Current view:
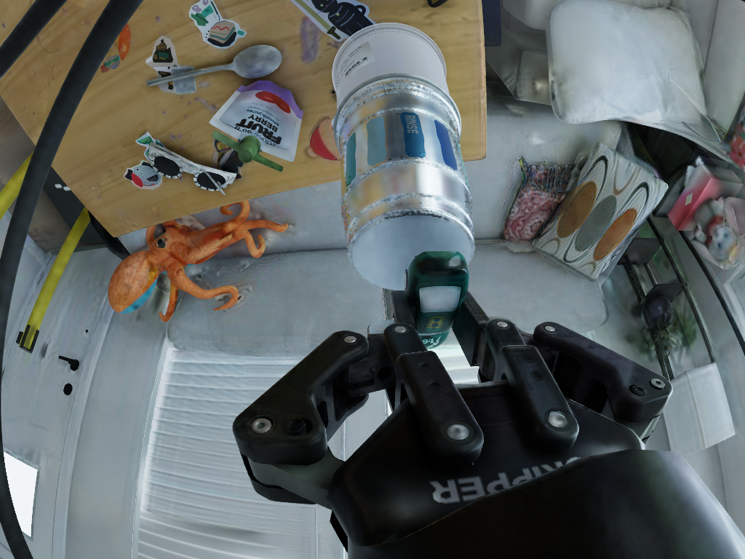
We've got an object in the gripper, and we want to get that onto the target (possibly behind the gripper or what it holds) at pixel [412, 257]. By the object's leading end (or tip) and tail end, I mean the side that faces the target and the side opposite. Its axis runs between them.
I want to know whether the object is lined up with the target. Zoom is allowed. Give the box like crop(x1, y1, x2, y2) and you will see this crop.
crop(290, 150, 530, 390)
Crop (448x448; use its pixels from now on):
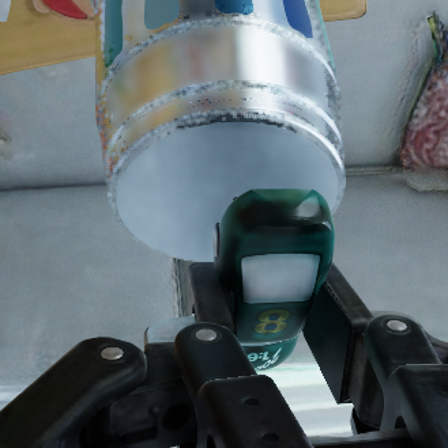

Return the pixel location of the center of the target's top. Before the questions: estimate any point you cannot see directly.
(228, 200)

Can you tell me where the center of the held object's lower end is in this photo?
(256, 274)

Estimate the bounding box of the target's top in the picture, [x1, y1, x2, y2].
[110, 114, 345, 265]

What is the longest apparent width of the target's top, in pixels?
235 px

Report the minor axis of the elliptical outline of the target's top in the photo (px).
149 px

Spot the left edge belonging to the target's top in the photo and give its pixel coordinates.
(111, 214)

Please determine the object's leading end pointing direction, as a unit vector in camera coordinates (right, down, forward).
[-0.04, -0.80, 0.59]

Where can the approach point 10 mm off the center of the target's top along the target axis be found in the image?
(231, 230)

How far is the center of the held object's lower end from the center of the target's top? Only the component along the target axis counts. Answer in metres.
0.0195 m

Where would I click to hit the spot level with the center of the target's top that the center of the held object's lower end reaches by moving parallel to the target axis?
(249, 215)

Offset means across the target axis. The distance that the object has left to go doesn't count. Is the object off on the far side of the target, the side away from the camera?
Yes

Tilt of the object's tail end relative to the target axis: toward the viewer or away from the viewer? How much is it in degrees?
toward, 1°
